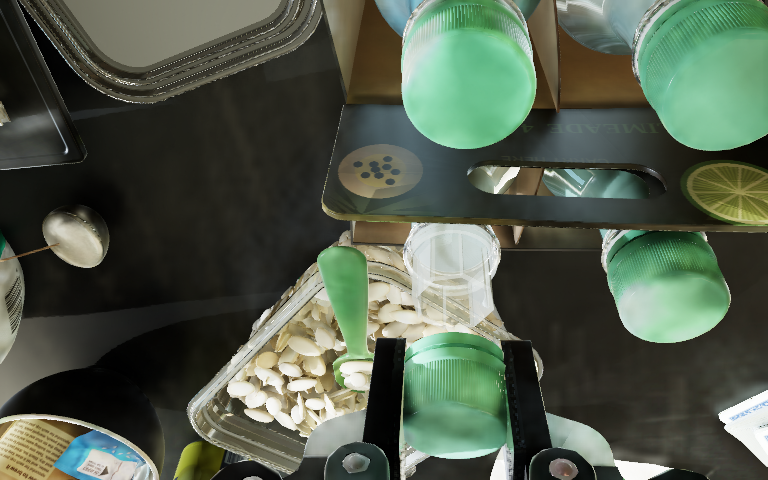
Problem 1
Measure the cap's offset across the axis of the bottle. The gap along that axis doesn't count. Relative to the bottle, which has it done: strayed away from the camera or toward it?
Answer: away

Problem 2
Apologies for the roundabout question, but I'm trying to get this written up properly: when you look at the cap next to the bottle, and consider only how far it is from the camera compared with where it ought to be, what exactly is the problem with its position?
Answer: It's too far from the camera

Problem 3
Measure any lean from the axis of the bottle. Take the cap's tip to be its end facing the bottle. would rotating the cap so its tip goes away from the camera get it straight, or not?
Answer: yes

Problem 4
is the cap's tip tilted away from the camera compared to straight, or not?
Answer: no
